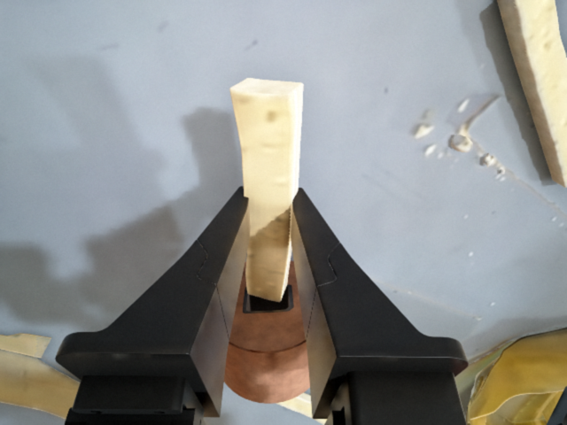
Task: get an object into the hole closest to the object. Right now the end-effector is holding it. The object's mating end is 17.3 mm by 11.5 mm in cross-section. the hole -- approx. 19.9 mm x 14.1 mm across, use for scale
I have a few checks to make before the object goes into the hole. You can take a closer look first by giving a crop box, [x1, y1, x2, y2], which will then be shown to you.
[170, 150, 350, 330]
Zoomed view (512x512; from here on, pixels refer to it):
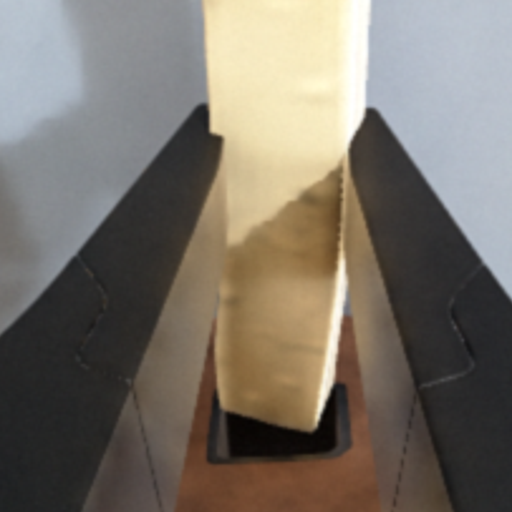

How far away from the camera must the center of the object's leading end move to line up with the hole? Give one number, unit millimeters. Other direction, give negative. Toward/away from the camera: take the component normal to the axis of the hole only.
-0.8

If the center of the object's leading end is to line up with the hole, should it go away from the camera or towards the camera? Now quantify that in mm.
Towards, 0.8 mm

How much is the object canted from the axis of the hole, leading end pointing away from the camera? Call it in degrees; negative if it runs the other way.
9

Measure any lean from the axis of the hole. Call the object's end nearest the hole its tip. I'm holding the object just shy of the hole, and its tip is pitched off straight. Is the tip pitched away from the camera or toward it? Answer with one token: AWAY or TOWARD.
AWAY

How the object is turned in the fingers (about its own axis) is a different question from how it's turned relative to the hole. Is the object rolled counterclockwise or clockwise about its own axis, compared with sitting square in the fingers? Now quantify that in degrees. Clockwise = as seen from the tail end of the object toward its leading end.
Clockwise, 17 degrees

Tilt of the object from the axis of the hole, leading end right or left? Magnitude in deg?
Left, 1 degree

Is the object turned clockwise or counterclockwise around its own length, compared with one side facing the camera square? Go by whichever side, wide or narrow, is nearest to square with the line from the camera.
Clockwise

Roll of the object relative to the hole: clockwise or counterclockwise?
Clockwise

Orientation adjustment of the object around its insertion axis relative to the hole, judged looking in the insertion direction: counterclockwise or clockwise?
counterclockwise

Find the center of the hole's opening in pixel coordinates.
(279, 422)

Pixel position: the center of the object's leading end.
(277, 397)

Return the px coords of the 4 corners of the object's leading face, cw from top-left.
(243, 357), (334, 381), (313, 439), (219, 413)

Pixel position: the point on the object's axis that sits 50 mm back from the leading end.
(276, 177)

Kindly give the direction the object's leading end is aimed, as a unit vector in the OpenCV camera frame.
[-0.03, 0.71, 0.70]

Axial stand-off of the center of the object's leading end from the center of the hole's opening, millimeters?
5.0 mm

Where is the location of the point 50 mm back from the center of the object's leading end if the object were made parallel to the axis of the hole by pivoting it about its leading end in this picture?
(265, 141)

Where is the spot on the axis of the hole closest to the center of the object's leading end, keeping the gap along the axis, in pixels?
(277, 401)

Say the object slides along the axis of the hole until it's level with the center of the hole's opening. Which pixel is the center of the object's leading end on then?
(278, 418)

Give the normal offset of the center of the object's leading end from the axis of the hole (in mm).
0.8 mm
